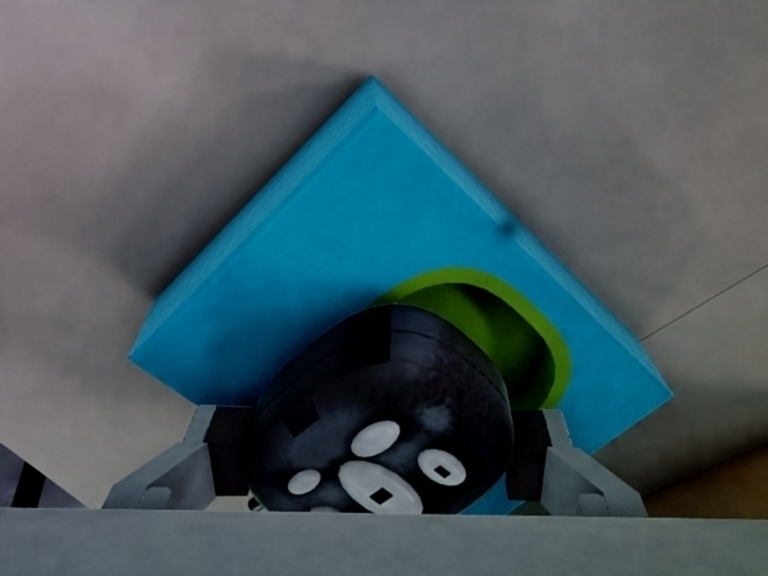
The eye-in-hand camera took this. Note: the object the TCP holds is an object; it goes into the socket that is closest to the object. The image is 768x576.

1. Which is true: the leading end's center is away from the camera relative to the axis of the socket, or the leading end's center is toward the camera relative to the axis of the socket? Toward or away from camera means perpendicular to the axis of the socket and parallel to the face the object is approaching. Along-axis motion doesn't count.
Toward
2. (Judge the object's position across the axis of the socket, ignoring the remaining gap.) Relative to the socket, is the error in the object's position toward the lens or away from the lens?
Toward the lens
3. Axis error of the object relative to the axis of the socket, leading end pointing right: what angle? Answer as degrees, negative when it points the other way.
4
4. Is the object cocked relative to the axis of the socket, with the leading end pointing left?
No
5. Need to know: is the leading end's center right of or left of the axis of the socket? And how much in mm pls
13.8 mm left
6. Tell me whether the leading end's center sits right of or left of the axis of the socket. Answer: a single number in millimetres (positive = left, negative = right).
13.8
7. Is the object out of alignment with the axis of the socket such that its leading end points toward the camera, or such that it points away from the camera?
Toward
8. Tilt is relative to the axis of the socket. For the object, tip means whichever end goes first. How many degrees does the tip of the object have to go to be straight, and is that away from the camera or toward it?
2°, away from the camera
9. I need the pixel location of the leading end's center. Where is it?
(379, 402)
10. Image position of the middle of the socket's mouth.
(428, 393)
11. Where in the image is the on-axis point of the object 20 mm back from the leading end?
(376, 455)
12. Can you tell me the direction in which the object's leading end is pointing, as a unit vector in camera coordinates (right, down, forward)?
[0.02, -0.52, 0.85]
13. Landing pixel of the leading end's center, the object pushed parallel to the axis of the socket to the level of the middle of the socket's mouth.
(378, 393)
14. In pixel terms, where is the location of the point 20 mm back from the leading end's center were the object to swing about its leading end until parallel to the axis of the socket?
(382, 453)
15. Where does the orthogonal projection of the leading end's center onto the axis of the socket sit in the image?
(430, 402)
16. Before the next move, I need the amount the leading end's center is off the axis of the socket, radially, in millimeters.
14.0
